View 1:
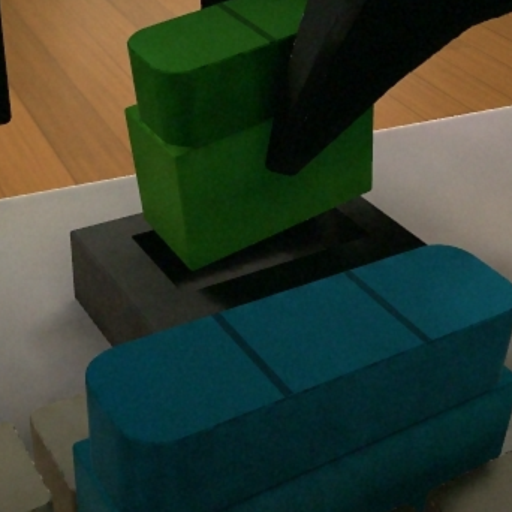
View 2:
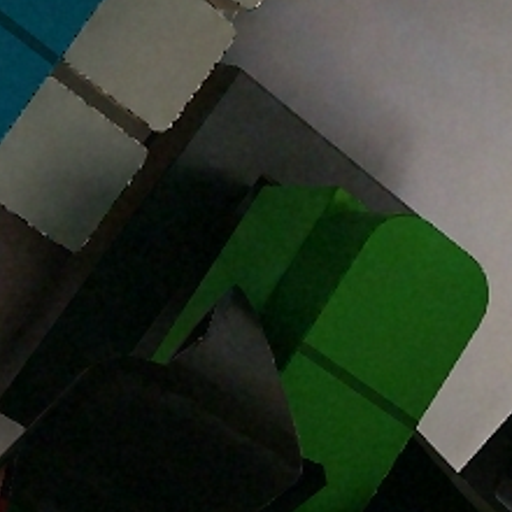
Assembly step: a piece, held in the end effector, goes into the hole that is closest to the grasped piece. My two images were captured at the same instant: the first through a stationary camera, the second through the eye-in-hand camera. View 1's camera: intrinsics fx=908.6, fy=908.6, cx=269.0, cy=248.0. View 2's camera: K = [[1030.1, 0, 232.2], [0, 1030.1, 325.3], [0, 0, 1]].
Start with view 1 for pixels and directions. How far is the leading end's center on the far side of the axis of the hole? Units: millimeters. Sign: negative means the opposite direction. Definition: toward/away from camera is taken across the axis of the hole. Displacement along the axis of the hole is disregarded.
-2.0

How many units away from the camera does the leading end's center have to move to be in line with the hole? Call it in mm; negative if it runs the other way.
2.0

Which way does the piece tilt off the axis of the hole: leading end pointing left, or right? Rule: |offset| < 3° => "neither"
Right

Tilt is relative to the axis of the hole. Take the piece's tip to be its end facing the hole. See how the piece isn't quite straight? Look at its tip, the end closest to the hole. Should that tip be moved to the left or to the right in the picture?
Left

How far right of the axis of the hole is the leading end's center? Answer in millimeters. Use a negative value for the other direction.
1.4

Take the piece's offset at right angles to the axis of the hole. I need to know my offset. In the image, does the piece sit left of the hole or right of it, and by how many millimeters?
Right of it, 1.4 mm

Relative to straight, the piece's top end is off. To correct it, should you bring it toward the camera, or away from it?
away
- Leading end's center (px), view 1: (259, 204)
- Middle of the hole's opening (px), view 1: (252, 235)
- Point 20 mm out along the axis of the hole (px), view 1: (256, 177)
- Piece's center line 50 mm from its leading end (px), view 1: (247, 50)
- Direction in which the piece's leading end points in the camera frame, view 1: [0.05, 0.76, 0.64]
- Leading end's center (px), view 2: (240, 337)
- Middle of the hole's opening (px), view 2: (233, 327)
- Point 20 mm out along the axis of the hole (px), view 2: (259, 354)
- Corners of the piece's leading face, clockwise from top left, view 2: (264, 183), (363, 258), (216, 488), (109, 423)
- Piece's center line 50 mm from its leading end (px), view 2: (338, 378)
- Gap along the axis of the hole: 12.3 mm
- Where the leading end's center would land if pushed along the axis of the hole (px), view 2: (225, 322)
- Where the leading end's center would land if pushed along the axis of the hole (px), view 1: (257, 239)
